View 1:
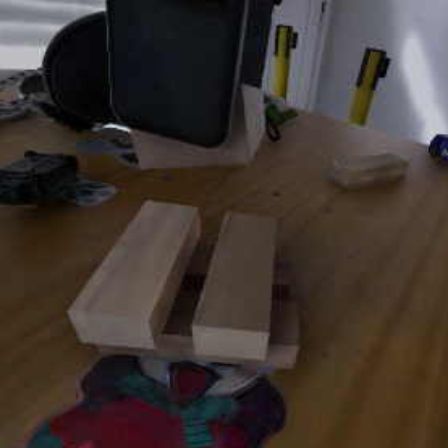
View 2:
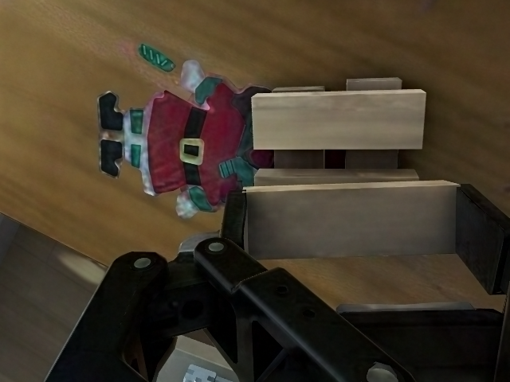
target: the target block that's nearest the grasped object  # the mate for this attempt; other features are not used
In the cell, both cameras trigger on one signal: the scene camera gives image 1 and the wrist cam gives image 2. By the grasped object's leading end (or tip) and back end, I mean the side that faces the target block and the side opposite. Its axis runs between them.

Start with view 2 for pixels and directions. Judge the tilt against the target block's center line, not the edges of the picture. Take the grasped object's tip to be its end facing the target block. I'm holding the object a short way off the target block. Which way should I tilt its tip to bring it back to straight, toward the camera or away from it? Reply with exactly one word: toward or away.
toward

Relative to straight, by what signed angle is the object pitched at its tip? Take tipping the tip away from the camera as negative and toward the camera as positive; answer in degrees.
-11°

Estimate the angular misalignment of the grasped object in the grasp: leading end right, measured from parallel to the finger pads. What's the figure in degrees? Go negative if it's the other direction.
0

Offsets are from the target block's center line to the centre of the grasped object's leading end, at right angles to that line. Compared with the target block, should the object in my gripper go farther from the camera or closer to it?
It should go farther from the camera.

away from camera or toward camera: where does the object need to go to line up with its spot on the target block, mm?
away from camera, 9.1 mm

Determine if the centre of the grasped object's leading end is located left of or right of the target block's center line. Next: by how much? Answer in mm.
Right, 4.2 mm

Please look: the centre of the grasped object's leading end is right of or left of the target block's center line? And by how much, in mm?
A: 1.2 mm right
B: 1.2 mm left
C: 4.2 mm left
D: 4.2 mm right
D

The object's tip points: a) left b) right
a

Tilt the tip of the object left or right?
Right
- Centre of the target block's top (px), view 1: [243, 259]
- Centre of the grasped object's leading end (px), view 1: [222, 145]
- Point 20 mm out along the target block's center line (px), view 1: [245, 213]
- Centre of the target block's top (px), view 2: [333, 201]
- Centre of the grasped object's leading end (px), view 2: [343, 215]
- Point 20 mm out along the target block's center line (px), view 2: [332, 217]
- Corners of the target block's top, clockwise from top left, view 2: [253, 175], [420, 177], [416, 229], [255, 224]
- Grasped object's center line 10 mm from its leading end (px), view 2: [348, 220]
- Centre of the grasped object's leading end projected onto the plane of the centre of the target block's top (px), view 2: [343, 183]
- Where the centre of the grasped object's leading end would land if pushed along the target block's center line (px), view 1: [222, 250]

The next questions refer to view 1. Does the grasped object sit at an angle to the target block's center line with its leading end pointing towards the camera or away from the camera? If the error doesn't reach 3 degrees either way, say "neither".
Towards

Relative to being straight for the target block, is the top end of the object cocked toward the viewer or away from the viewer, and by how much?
Away from the viewer, 12°
